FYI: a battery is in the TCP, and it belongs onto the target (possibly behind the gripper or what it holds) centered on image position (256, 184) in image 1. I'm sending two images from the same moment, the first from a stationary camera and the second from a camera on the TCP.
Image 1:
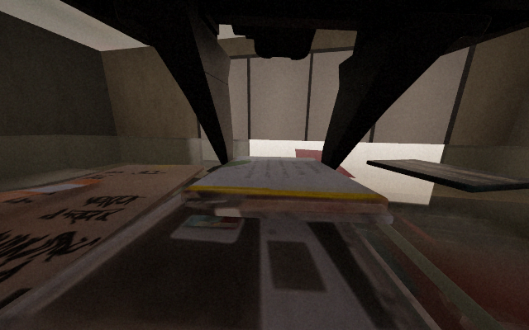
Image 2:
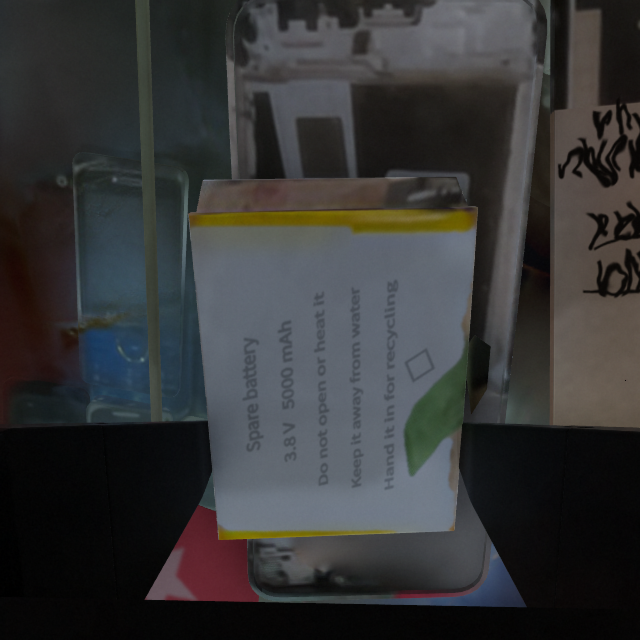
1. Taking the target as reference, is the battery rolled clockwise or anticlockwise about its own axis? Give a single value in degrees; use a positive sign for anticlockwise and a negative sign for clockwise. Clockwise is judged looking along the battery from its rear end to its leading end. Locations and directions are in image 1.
1
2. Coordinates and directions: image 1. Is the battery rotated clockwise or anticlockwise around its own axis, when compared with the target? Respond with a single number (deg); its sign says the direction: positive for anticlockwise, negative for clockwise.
1
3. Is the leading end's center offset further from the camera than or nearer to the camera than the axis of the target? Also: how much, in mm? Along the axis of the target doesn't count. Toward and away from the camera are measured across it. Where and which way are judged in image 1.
Further, 5.5 mm
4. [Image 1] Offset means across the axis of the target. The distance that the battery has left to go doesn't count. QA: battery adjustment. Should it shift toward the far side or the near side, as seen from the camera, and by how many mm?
Near side, 5.5 mm
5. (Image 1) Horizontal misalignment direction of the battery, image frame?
right
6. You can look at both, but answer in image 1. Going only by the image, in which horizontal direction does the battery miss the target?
Rightward
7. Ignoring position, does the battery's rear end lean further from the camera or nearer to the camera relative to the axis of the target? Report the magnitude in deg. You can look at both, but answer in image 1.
Further, 2°
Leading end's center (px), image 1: (276, 175)
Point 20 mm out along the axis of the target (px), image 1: (256, 145)
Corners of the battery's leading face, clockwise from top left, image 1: (166, 214), (238, 160), (312, 163), (406, 225)
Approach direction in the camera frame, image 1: [-0.01, 0.97, 0.23]
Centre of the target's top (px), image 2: (377, 343)
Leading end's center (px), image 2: (334, 371)
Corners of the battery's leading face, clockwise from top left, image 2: (188, 179), (476, 174), (451, 524), (220, 529)
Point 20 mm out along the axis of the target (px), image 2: (389, 374)
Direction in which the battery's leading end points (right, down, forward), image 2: [-0.01, -0.32, 0.95]
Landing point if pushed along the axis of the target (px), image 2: (334, 366)
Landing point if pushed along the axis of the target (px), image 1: (276, 181)
